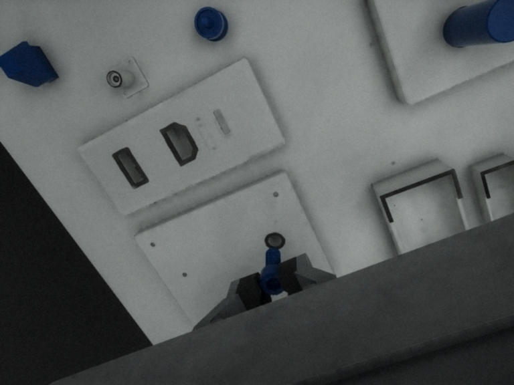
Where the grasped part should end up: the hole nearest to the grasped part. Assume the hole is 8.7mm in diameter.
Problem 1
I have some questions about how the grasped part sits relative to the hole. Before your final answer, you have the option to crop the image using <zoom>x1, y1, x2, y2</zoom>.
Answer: <zoom>230, 210, 330, 310</zoom>
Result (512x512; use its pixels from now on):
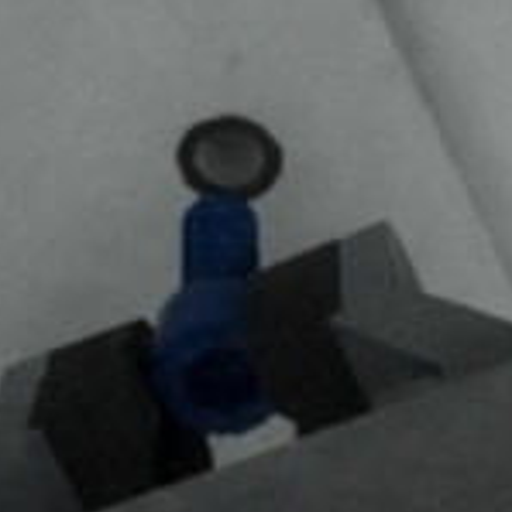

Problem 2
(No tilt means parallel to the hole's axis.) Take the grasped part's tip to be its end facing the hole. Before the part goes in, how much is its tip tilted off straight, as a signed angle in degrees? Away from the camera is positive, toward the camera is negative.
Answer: +2°

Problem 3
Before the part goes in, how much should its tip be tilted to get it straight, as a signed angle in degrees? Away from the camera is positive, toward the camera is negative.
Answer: -2°

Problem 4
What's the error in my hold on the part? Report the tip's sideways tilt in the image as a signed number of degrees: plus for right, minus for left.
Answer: -3°

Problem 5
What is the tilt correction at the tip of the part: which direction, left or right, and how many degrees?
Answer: Right, 3°

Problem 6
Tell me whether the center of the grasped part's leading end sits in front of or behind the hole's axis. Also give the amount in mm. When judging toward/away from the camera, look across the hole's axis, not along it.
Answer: In front, 4.9 mm

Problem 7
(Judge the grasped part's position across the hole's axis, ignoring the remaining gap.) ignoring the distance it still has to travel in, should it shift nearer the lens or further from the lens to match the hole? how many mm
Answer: further from the lens, 4.9 mm
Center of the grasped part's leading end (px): x=219, y=223
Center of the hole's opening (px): x=229, y=160
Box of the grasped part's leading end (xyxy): [182, 191, 257, 256]
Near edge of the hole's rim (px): x=232, y=129
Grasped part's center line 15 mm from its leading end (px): x=219, y=299
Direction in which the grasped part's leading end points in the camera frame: [0.05, -0.34, 0.94]
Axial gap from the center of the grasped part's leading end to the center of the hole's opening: 22.1 mm
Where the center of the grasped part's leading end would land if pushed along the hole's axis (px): x=229, y=126
